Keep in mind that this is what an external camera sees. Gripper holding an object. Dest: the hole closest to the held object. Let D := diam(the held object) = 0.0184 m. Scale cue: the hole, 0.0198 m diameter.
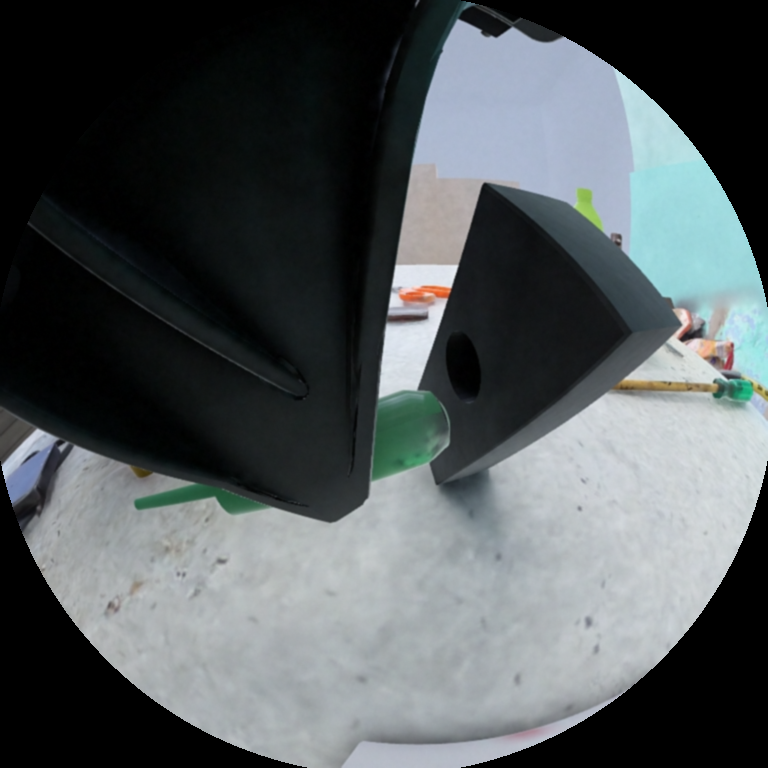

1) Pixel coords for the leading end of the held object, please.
(444, 415)

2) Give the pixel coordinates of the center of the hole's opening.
(461, 367)

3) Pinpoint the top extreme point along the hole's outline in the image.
(453, 331)

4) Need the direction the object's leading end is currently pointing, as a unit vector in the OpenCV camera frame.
[0.95, -0.31, 0.09]

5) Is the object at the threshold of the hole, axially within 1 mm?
No

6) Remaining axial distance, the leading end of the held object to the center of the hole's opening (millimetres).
10 mm

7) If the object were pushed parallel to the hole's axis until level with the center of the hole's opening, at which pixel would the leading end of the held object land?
(478, 407)

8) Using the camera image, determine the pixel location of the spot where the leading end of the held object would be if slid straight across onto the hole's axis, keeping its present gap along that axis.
(429, 373)

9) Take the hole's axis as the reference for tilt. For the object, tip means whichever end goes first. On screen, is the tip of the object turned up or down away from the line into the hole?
up

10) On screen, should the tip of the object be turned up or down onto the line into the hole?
down

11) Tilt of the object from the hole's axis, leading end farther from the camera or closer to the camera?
Closer

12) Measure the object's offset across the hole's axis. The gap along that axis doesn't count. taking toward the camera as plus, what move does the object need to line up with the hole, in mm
-5 mm

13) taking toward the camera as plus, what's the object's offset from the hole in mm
+5 mm

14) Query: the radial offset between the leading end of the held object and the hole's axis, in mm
12 mm
